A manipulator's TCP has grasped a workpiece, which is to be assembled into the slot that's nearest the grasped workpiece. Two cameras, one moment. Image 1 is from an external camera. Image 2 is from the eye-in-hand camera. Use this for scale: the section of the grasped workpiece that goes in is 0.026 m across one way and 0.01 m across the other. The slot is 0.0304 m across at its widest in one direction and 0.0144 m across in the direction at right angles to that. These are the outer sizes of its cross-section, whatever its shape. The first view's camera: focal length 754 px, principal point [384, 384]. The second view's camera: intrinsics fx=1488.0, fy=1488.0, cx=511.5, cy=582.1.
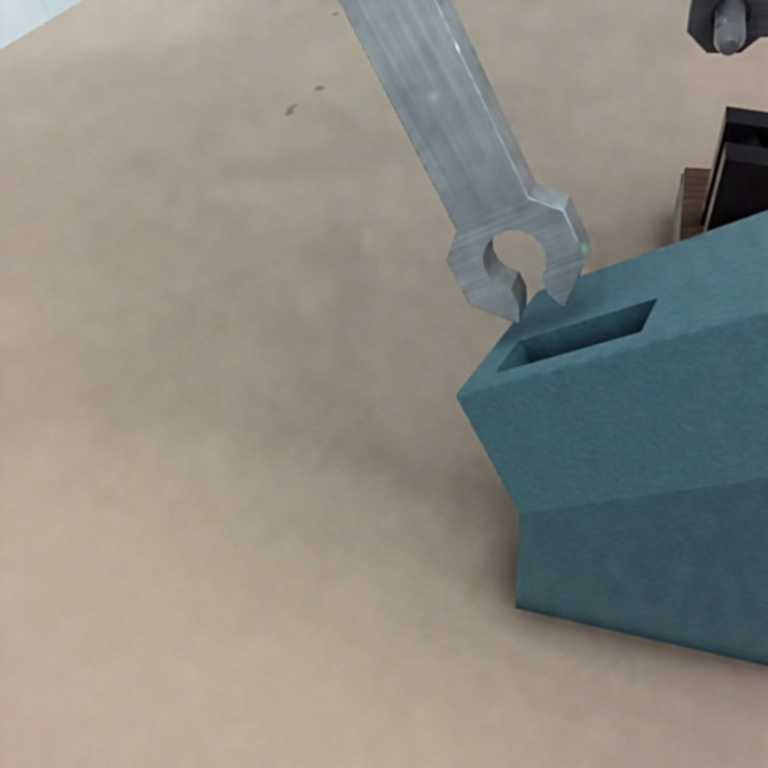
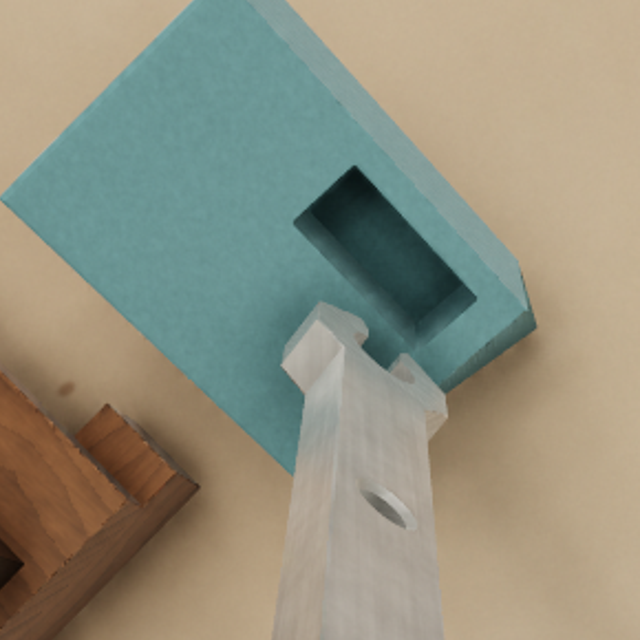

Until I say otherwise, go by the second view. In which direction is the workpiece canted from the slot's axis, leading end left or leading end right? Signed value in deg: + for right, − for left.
-1.1

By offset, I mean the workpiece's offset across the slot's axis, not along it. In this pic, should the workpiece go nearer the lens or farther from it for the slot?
Nearer

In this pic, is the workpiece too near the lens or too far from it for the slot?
Too far

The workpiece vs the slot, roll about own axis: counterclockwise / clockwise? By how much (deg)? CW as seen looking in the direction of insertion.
counterclockwise, 9.1°

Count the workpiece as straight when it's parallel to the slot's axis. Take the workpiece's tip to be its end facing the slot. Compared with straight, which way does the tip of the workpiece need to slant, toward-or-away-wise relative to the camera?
Toward the camera

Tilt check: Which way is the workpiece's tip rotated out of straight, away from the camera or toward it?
The tip is rotated 3.7° away from the camera.

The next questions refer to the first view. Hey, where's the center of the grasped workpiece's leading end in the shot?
[544, 305]

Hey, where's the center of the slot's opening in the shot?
[573, 337]

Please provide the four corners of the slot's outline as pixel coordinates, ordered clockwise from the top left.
[518, 341], [658, 297], [641, 331], [493, 373]

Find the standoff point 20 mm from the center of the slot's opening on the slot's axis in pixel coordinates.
[528, 244]

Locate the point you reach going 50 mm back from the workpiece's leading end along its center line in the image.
[435, 81]

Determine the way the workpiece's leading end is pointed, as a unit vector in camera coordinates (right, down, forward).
[0.48, 0.82, 0.32]

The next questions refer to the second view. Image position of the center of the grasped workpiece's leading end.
[366, 358]

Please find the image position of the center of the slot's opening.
[386, 261]

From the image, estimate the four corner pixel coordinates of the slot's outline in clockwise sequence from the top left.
[291, 222], [354, 163], [478, 299], [416, 353]

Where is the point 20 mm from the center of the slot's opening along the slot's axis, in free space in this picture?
[384, 299]

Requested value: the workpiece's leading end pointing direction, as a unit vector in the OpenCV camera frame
[-0.08, -0.43, 0.90]

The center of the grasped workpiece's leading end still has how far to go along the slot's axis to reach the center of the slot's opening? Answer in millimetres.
3.8 mm

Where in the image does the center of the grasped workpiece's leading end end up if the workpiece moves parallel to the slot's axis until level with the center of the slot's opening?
[367, 350]

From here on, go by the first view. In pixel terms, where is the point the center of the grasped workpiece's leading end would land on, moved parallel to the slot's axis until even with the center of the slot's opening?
[552, 321]

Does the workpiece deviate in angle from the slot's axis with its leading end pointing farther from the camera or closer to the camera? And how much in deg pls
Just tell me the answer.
farther, 3.9°

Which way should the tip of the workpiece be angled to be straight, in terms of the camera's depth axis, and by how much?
Toward the camera, 3.9°
